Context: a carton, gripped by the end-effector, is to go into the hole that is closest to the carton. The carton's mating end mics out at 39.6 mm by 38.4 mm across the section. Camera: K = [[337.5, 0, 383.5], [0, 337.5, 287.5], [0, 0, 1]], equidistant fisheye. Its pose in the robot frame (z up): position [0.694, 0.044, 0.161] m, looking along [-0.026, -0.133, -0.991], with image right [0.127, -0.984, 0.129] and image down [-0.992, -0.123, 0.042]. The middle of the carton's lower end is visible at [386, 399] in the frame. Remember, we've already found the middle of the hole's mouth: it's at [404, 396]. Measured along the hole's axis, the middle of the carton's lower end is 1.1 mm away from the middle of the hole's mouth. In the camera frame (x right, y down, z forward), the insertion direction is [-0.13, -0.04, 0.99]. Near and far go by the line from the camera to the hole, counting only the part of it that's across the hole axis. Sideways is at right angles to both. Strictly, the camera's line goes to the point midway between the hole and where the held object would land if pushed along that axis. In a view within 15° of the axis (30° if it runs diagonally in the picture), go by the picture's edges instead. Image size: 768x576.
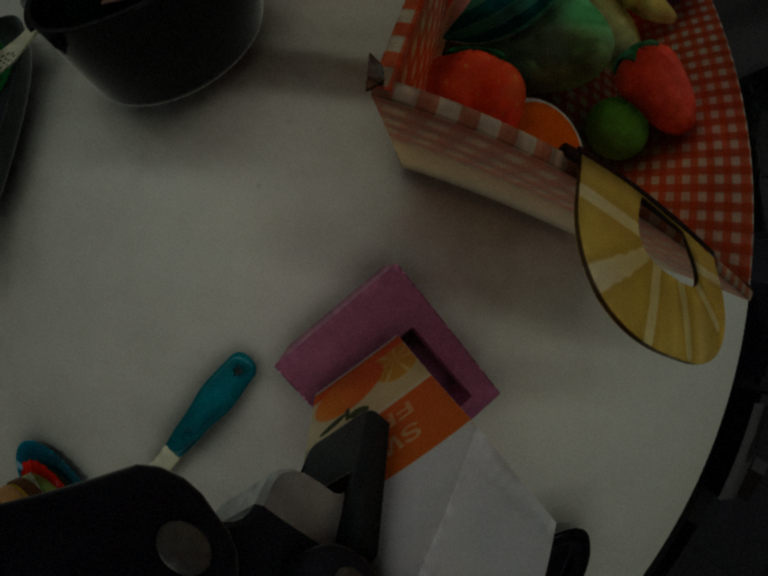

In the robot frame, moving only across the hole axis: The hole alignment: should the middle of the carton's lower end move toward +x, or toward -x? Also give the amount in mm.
+x, 1 mm
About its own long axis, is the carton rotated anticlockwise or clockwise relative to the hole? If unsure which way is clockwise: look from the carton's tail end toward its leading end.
Clockwise
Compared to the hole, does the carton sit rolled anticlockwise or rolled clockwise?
Clockwise
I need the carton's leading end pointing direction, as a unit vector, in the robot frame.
[0.03, 0.01, -1.00]
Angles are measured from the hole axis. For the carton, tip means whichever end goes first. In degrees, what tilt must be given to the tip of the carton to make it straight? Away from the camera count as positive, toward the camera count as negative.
+1.6°
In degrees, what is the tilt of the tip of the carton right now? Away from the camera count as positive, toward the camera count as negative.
-1.6°
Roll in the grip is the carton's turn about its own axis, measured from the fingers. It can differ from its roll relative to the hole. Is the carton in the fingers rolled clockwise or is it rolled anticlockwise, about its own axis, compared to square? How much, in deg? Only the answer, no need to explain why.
Clockwise, 5.7°
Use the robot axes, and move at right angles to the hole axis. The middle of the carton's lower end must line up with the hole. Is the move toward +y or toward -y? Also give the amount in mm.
-y, 7 mm
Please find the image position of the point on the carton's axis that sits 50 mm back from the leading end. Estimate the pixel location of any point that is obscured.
[414, 472]
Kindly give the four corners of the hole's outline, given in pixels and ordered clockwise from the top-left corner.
[330, 393], [412, 324], [471, 396], [395, 458]
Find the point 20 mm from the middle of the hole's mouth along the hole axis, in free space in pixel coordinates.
[415, 416]
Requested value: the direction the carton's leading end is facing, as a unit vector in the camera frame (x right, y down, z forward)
[-0.14, -0.07, 0.99]
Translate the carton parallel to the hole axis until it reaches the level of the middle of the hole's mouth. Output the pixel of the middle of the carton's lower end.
[385, 398]
